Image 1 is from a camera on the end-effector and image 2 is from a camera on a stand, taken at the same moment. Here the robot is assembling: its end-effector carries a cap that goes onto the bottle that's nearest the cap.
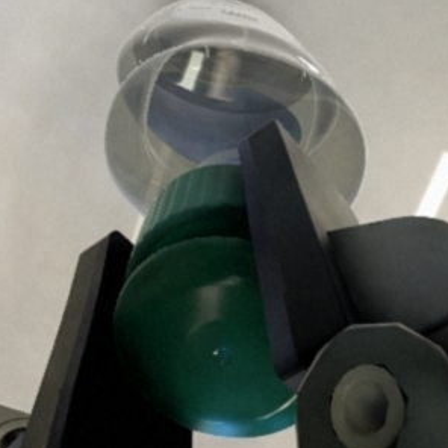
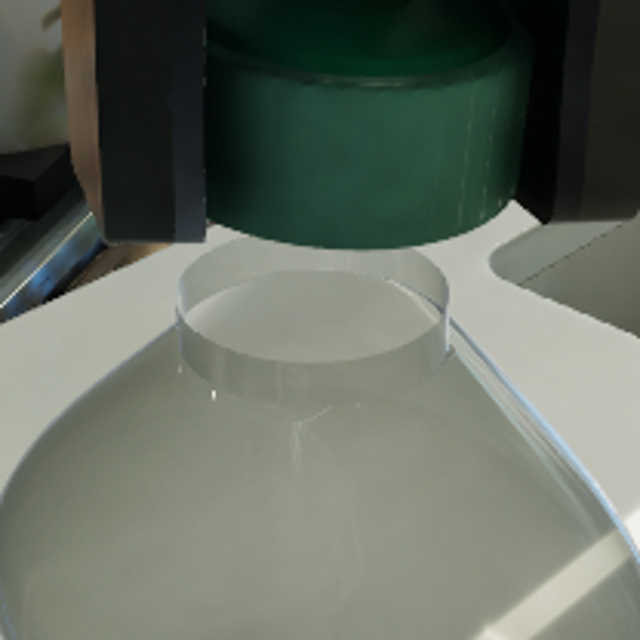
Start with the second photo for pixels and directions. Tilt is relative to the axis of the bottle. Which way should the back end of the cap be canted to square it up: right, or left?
It should be canted left.

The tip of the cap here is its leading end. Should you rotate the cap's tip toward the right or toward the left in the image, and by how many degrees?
Toward the right, 4°

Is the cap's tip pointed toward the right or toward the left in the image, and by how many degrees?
Toward the left, 4°

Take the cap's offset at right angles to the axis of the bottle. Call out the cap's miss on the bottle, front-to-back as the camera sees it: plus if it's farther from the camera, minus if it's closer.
-2.5 mm

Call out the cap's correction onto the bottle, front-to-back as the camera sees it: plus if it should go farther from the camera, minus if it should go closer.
+2.5 mm

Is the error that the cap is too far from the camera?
No

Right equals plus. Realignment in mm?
-1.7 mm

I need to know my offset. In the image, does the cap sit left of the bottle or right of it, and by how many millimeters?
Right of it, 1.7 mm
